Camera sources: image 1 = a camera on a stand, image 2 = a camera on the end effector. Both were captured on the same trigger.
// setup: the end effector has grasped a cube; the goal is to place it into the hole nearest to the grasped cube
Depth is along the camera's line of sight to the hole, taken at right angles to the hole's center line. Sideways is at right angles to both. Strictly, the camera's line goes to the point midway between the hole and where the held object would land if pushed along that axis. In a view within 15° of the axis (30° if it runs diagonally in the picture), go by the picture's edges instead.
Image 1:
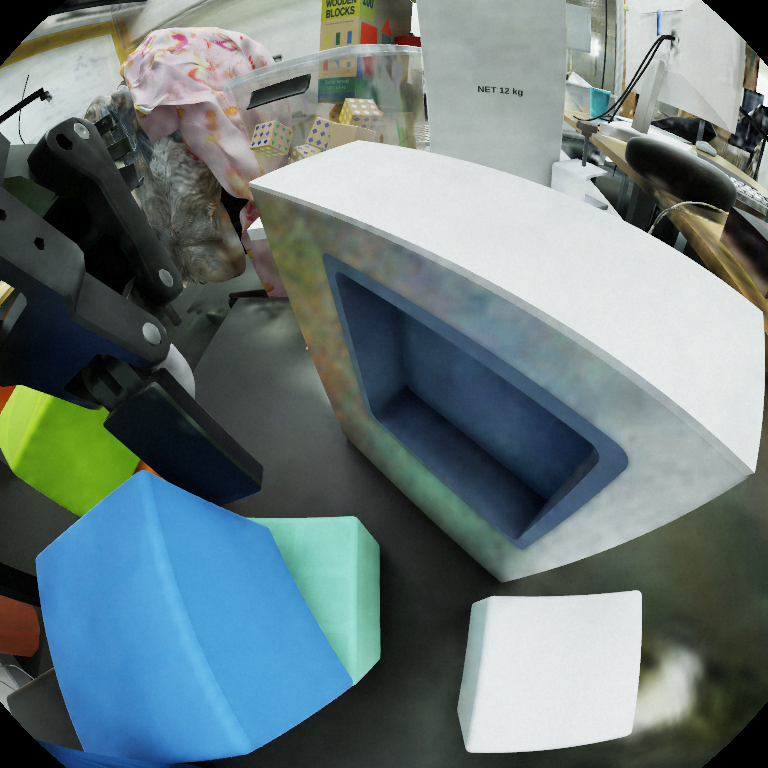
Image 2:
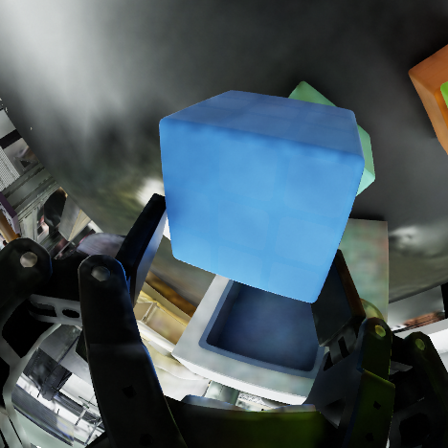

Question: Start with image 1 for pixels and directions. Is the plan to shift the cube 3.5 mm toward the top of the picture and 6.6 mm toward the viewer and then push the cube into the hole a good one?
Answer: No. Tilt the cube's tail end 8.0 degrees toward the bottom of the picture and 10.3 degrees toward the viewer, pivoting on its leading end. Then make that move, and slide it straight in.

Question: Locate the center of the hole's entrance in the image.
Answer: (441, 428)

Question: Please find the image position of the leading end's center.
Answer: (259, 603)

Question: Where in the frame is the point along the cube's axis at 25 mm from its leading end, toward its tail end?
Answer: (190, 635)

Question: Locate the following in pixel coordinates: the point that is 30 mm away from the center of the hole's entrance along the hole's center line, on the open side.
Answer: (343, 515)

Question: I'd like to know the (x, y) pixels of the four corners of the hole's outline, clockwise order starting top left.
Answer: (333, 268), (613, 460), (514, 540), (369, 413)

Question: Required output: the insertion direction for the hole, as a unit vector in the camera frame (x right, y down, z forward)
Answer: [0.73, -0.59, 0.34]

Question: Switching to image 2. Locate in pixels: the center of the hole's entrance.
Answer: (270, 314)

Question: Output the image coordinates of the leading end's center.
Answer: (259, 238)

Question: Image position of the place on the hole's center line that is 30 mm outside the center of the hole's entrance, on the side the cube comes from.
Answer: (265, 288)

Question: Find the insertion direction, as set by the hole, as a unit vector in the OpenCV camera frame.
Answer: [0.14, 0.85, 0.51]

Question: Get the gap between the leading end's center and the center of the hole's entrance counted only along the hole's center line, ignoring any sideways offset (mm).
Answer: 59.6 mm

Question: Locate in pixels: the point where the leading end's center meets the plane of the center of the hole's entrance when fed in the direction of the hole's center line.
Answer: (272, 304)

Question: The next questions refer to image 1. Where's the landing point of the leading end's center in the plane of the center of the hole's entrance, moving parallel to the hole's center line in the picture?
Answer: (444, 445)

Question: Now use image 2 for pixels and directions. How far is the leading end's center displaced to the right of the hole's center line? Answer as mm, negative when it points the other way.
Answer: 2.2

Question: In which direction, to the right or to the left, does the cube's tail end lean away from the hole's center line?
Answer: Right

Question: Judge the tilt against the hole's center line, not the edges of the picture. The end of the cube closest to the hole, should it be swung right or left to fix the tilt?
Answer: It should be swung right.
